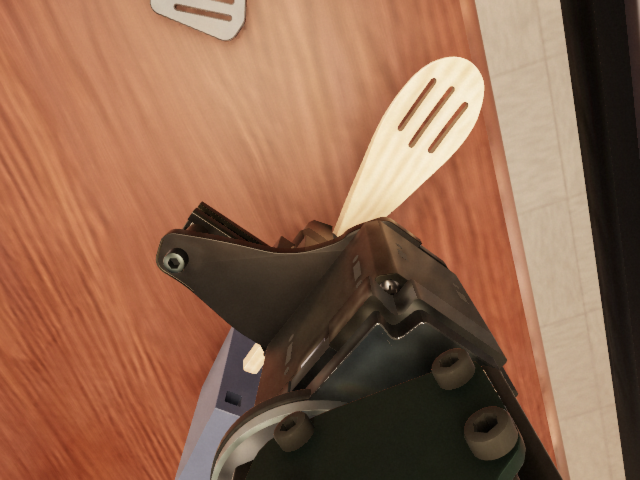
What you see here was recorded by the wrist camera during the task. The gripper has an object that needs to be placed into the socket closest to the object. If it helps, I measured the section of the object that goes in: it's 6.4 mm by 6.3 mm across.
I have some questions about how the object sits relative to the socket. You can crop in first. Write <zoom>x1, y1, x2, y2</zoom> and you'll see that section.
<zoom>190, 330, 290, 430</zoom>
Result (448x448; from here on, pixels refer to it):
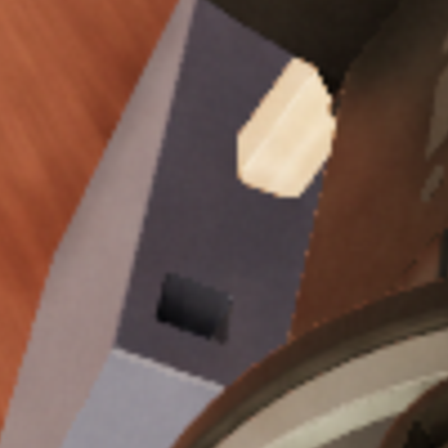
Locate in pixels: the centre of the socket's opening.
[195, 307]
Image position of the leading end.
[264, 171]
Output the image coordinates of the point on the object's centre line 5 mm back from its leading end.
[291, 133]
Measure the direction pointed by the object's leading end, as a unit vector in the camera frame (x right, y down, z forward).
[-0.55, 0.78, 0.30]
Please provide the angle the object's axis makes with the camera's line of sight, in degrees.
56 degrees
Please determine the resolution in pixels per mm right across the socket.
10.7
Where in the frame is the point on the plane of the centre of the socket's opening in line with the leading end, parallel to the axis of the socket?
[207, 281]
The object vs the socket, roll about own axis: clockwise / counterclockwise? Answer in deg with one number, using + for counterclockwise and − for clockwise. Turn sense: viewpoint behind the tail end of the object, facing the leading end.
8
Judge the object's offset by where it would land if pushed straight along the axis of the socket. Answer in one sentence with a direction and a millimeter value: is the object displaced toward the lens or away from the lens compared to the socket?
It is displaced 4.3 mm away from the lens.
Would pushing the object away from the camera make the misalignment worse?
Yes
